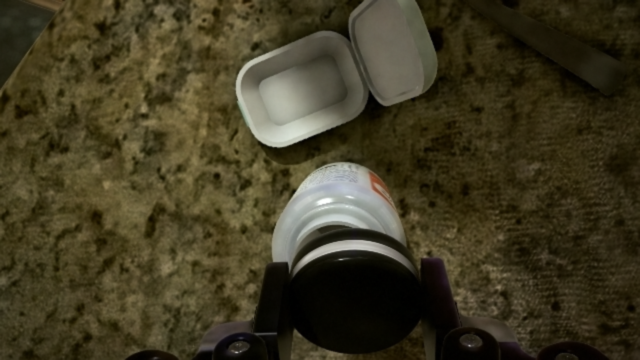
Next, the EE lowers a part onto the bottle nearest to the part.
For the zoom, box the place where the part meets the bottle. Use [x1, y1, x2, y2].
[230, 130, 460, 360]
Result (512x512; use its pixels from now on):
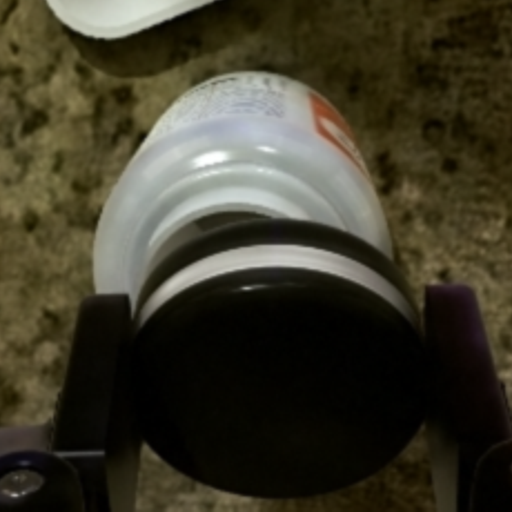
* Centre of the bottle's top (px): (236, 307)
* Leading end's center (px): (276, 327)
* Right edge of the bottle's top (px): (344, 315)
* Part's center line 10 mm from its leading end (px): (276, 379)
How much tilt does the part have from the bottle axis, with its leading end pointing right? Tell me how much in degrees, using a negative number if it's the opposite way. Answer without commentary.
-2
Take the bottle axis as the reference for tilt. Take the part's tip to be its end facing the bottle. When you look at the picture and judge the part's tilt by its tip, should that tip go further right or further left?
The tip should go further right.
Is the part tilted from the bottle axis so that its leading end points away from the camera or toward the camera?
Toward
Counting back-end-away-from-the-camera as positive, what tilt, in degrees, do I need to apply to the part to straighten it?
-26 degrees
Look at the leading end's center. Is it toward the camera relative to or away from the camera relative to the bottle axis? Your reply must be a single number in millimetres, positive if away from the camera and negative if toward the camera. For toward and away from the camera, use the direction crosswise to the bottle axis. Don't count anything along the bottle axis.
-0.6
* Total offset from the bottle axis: 5.9 mm
